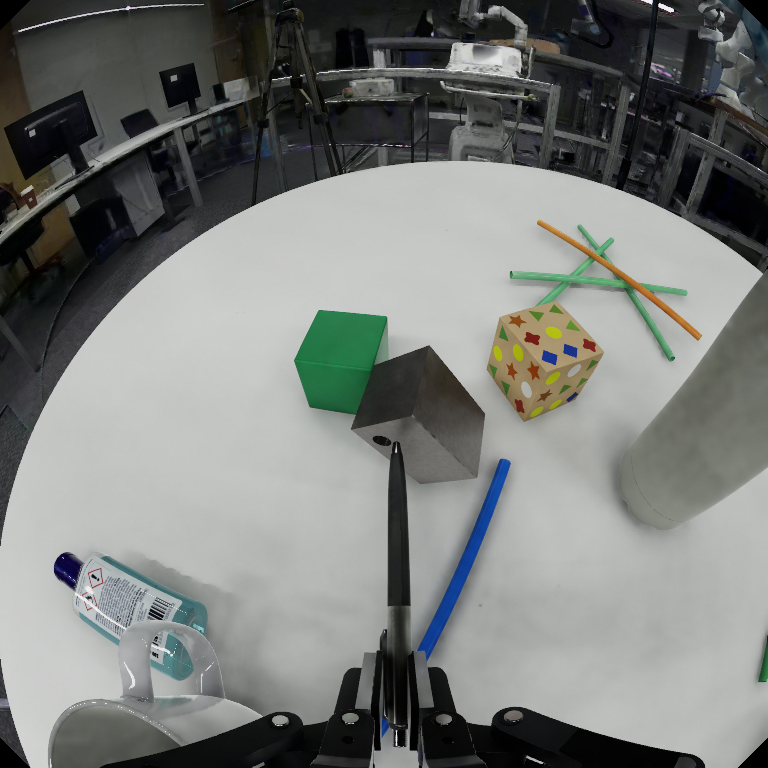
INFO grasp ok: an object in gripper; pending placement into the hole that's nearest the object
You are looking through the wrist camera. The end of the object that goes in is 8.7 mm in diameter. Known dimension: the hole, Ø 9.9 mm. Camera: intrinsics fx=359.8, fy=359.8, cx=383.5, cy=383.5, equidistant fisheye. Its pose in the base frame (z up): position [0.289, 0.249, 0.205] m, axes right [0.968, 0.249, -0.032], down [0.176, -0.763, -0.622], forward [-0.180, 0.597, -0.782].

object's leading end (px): (396, 442)
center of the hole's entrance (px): (381, 440)
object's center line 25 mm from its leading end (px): (397, 489)
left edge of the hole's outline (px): (372, 438)
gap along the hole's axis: 3.4 mm
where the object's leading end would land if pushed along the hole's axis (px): (398, 436)
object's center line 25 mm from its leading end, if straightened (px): (383, 489)

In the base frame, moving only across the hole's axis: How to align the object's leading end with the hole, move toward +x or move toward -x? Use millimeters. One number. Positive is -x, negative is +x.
8.4

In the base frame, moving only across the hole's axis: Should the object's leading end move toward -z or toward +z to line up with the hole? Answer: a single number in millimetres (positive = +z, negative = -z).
-7.6

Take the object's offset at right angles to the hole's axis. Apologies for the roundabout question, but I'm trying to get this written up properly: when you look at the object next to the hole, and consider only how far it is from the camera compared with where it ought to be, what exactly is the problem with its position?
It's too close to the camera

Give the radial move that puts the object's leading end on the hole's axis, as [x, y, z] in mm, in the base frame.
[-8.4, 0.0, -7.6]

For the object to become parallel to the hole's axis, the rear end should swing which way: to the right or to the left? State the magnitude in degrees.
14 degrees left

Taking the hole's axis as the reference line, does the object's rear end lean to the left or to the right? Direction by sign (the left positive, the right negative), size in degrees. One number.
-14

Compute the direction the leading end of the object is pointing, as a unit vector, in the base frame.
[-0.25, 0.97, -0.05]

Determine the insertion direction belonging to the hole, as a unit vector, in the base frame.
[0.00, 1.00, 0.00]
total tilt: 15 degrees
